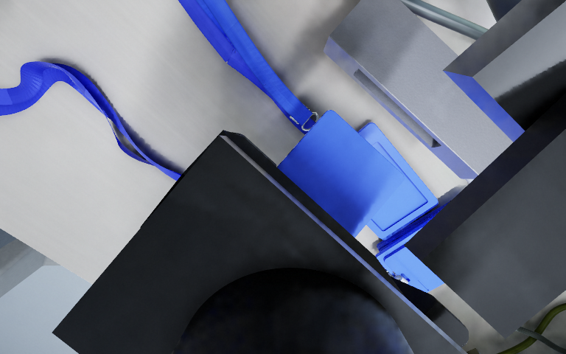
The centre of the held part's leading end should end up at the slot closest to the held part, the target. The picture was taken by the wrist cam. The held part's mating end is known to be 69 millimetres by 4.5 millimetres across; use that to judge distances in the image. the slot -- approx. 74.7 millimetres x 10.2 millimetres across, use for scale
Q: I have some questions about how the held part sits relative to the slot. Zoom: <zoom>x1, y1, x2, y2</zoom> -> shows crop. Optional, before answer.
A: <zoom>310, 20, 520, 230</zoom>
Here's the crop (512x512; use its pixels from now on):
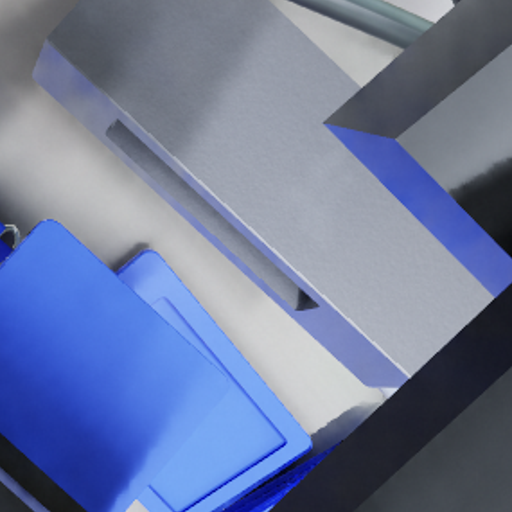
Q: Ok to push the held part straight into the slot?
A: Yes. It's lined up and straight, so slide it straight in.
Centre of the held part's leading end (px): (140, 299)
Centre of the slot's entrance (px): (209, 218)
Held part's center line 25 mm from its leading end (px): (80, 368)
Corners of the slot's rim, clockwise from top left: (116, 117), (321, 307), (296, 311), (103, 133)
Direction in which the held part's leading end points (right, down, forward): [0.66, -0.75, 0.02]
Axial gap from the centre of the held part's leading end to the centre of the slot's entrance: 30.2 mm
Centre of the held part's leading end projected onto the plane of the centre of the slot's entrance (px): (213, 217)
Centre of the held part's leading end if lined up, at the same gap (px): (137, 299)
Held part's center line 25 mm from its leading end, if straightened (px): (79, 368)
